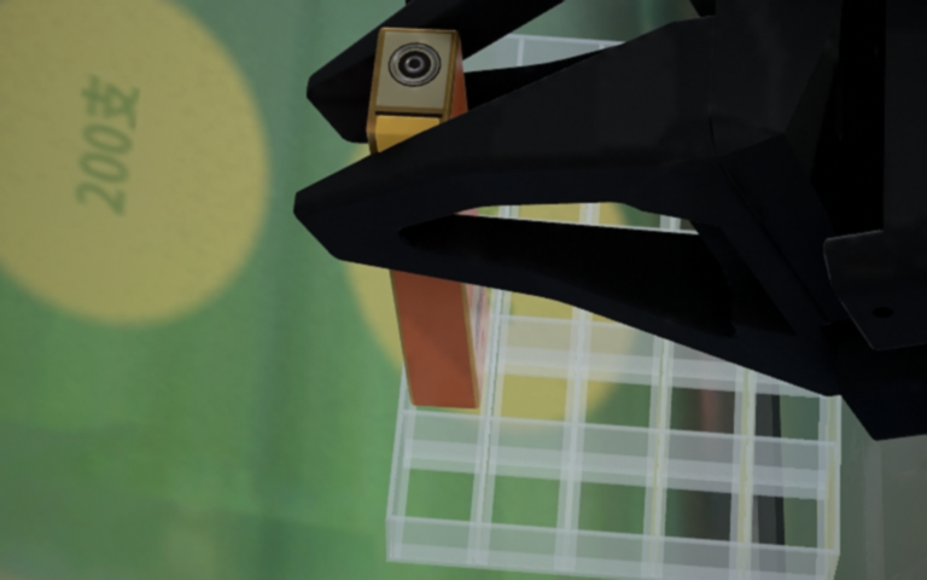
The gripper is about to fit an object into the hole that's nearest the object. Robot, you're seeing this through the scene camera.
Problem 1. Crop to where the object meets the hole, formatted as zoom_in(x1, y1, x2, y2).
zoom_in(350, 210, 600, 460)
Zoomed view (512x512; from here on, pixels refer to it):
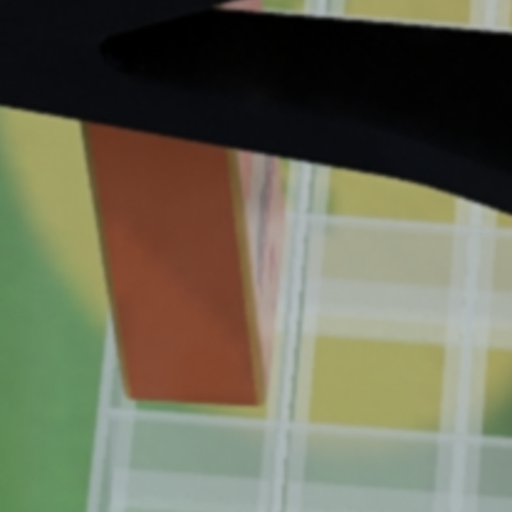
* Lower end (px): (205, 308)
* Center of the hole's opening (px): (204, 312)
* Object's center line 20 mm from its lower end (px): (188, 182)
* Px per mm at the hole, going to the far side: 10.8
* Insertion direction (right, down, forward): [-0.01, 0.56, 0.83]
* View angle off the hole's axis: 32 deg
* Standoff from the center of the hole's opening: 1 mm
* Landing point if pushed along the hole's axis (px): (205, 318)

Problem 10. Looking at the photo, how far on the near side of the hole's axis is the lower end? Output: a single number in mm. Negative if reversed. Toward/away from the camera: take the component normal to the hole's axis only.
1

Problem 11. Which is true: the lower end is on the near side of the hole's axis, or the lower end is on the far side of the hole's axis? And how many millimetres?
Near side, 1 mm

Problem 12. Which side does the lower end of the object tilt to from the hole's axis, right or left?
Right

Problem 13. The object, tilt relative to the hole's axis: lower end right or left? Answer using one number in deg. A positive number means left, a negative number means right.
-4

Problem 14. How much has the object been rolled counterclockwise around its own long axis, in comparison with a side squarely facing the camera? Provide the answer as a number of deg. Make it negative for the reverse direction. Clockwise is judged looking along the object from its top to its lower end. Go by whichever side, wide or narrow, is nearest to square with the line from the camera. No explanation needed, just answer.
-12

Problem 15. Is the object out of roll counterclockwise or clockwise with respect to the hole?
Clockwise

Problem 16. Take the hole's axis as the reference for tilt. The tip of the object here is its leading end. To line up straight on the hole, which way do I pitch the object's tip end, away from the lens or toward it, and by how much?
Toward the lens, 4°

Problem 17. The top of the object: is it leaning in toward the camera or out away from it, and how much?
In toward the camera, 4 degrees
